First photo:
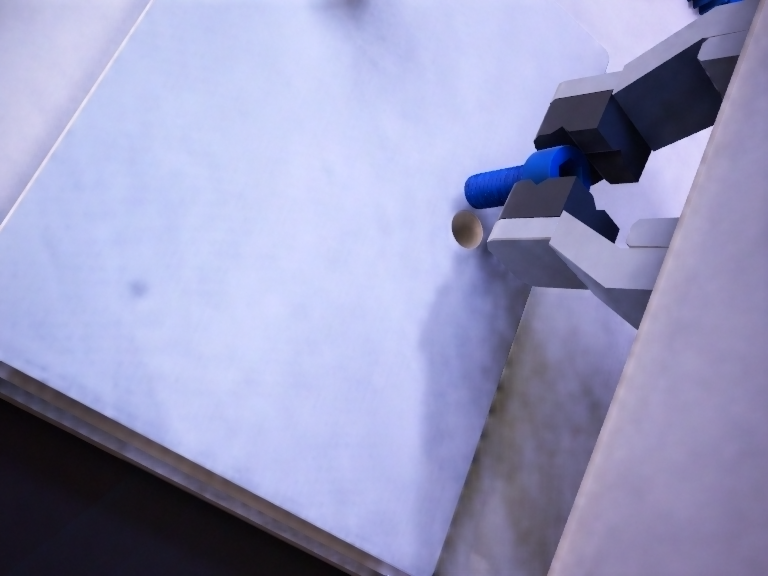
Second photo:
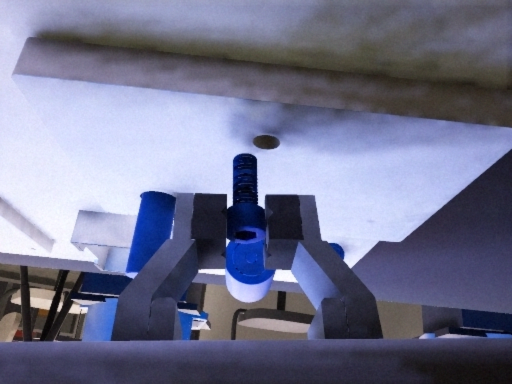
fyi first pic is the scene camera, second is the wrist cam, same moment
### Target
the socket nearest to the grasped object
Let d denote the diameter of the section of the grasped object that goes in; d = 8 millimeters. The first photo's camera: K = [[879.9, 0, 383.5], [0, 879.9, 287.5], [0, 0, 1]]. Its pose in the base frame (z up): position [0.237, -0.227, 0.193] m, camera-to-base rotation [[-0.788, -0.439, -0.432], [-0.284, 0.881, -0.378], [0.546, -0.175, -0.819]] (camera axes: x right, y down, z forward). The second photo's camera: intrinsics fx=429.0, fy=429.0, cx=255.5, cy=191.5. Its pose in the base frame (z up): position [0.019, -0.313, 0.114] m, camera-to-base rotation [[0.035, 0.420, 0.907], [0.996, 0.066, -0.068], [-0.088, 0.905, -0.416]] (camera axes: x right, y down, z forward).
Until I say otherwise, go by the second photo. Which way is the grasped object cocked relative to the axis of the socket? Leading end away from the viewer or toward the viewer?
Away

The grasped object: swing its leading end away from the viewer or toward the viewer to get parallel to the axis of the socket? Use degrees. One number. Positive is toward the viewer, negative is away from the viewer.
+7

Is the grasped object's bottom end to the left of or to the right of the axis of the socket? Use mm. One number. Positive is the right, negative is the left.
-7

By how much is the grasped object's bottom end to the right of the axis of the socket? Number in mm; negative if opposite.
-7

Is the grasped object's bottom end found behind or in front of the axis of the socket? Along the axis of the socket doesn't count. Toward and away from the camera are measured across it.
Behind

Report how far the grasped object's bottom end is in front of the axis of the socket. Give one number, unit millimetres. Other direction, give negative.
-4

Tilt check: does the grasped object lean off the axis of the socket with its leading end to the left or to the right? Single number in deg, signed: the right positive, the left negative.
-6

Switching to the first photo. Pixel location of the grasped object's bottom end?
(477, 191)

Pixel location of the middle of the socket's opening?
(467, 229)

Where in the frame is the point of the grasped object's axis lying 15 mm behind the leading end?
(525, 183)

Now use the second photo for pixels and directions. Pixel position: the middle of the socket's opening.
(266, 142)

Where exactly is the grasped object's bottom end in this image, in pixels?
(244, 159)

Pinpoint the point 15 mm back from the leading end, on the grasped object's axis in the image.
(245, 198)

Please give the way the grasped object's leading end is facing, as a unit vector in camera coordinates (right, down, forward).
[-0.02, -0.86, 0.52]

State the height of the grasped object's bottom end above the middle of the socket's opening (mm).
5

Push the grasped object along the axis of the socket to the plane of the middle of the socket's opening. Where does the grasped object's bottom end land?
(246, 146)

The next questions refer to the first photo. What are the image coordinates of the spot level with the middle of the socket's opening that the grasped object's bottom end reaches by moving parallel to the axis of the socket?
(464, 197)
